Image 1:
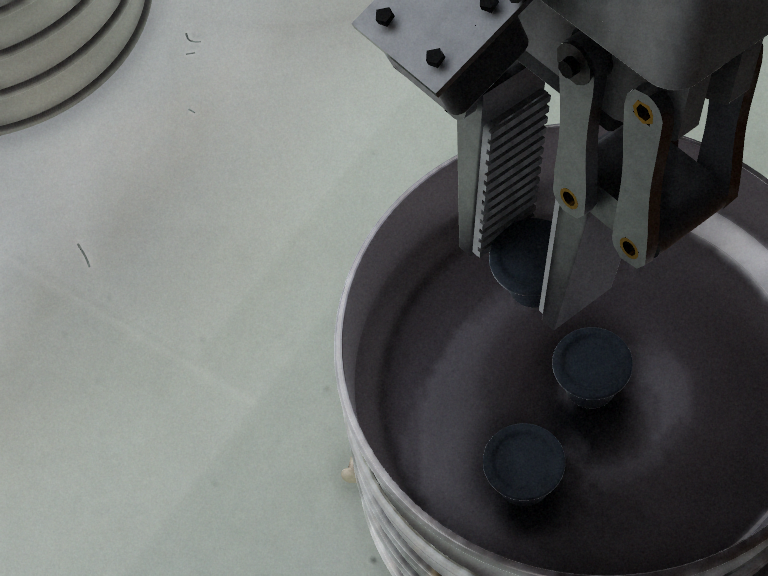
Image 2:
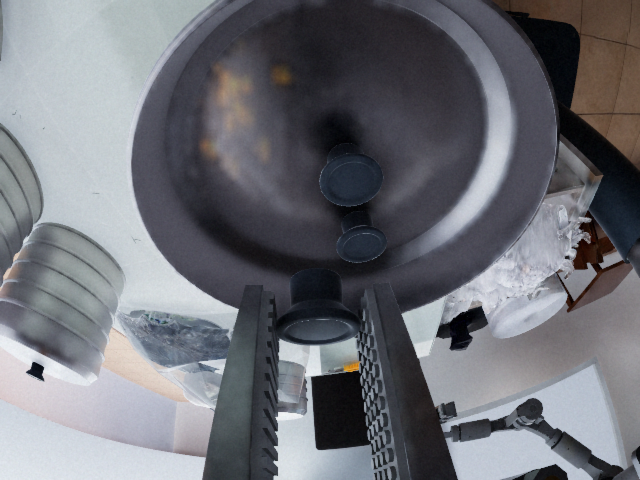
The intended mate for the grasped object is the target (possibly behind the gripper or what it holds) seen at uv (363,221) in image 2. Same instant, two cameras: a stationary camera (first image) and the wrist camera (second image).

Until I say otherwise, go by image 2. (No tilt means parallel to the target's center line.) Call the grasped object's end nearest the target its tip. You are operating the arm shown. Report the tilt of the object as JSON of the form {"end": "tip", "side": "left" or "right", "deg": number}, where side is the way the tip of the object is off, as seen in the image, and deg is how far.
{"end": "tip", "side": "right", "deg": 2}
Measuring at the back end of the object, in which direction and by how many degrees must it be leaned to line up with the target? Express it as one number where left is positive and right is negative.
-2°
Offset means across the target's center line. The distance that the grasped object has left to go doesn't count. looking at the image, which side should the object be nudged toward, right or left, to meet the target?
right
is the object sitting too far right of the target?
no
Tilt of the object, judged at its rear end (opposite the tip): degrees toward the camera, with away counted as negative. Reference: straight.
-4°
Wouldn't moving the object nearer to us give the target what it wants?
Yes
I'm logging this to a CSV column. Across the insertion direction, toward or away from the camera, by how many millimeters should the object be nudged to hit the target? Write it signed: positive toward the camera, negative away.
5.0
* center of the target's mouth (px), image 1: (594, 333)
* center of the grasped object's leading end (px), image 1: (535, 283)
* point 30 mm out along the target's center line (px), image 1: (599, 281)
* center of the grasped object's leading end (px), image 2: (315, 281)
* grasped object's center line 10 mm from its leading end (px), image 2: (317, 311)
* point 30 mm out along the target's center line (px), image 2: (381, 298)
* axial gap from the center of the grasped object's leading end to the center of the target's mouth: 17.8 mm
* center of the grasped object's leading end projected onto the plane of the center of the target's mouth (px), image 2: (312, 239)
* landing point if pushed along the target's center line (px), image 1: (535, 314)
